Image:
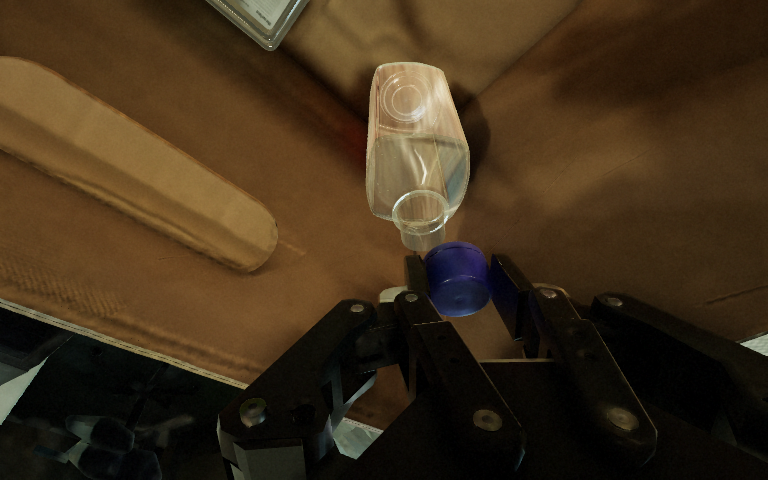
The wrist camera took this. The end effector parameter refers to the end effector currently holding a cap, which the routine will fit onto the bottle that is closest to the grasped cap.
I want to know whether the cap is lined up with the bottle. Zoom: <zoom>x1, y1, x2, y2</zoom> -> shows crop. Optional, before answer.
<zoom>370, 150, 550, 330</zoom>
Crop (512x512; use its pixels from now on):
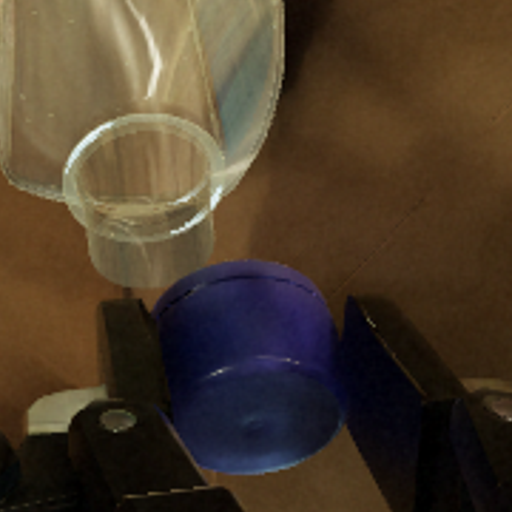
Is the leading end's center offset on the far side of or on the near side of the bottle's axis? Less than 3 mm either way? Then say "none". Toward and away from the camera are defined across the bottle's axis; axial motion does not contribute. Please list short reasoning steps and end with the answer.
Leading end at (235, 321), bottle at (151, 246)
Gap along the axis ≈ 21.2 mm
Pushed straight on, it lands at (219, 235)
Its miss has a component of 0.7 px to the near side
Scale that way ≈ 3.95 px/mm
Offset = 0.7 / 3.95 = 0.2 mm
So: none
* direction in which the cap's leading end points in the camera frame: [-0.01, -0.69, 0.73]
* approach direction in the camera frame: [-0.01, -0.69, 0.72]
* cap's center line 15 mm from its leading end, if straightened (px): (249, 391)
